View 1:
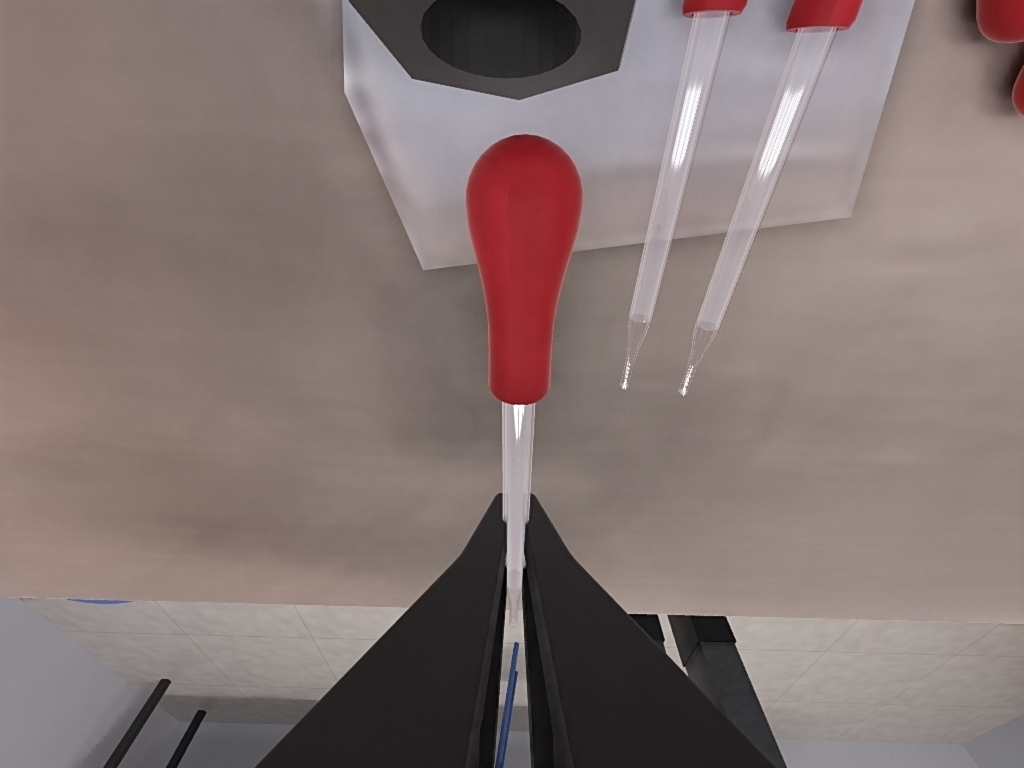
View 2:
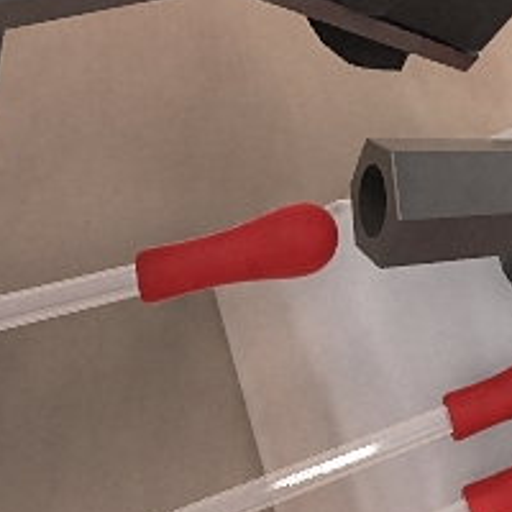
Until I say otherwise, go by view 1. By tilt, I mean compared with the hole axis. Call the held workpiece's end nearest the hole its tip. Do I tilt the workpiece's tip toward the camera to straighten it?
No.
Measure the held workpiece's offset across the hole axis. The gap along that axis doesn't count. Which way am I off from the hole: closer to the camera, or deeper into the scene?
Deeper into the scene.
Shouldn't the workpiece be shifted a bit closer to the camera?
Yes
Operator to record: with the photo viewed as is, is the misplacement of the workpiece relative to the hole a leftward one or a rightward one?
Rightward
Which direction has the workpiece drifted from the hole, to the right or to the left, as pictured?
It has drifted to the right.
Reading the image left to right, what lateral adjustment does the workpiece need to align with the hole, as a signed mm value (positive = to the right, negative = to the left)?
-3.0 mm
